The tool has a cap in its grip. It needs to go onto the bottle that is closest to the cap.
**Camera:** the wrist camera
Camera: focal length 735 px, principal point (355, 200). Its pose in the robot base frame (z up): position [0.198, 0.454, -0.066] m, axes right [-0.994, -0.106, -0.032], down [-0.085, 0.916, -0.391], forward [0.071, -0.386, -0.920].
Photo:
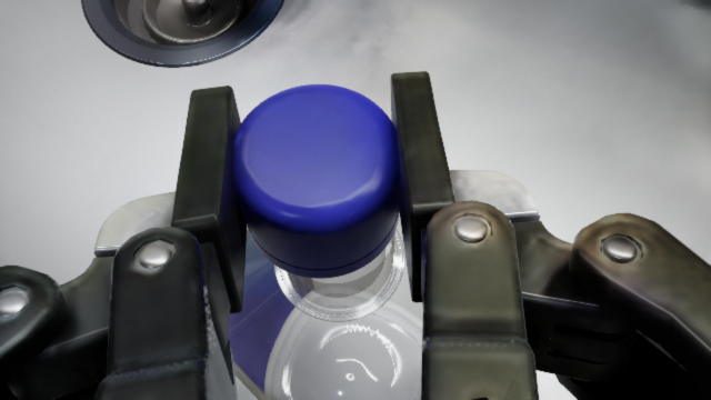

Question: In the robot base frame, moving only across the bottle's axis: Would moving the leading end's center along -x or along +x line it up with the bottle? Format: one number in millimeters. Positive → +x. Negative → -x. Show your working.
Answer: Move right ≈ 1.7 mm, along [-0.96, -0.28, 0.00]
Move to the far side ≈ -0.3 mm, along [0.28, -0.96, 0.00]
x: 1.7 × -0.96 + -0.3 × 0.28 = -1.7 mm
Answer: -1.7

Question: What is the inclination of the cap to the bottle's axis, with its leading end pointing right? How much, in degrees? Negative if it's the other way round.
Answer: -1

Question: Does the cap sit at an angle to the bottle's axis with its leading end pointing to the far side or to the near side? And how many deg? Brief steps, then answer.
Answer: Leading end at (323, 208)
20 mm back along its center line: (314, 153)
If it were straight, that would be at (314, 163)
The difference has a component of 10.7 px to the far side
At about 5.22 px/mm, that's 10.7 / 5.22 = 2.0 mm
Its top leans asin(2.0 / 20) = 6° that way, so its leading end points to the near side
Answer: 6° to the near side

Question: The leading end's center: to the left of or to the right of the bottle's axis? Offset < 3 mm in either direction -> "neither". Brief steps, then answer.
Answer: Leading end at (323, 208), bottle at (334, 224)
Gap along the axis ≈ 8.9 mm
Pushed straight on, it lands at (326, 224)
Its miss has a component of 8.5 px left
Scale that way ≈ 4.84 px/mm
Offset = 8.5 / 4.84 = 1.8 mm
Answer: neither

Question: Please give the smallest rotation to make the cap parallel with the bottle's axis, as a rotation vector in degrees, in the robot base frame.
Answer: [-6, -1, 0]

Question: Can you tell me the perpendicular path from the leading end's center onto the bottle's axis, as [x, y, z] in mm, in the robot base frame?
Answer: [-1.8, -0.2, 0.0]

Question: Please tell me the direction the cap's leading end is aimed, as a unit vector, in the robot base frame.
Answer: [-0.01, 0.10, -0.99]
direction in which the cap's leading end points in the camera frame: [0.03, 0.49, 0.87]
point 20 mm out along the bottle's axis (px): (328, 185)
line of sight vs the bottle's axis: 21°
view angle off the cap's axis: 29°
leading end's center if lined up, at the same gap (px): (332, 208)
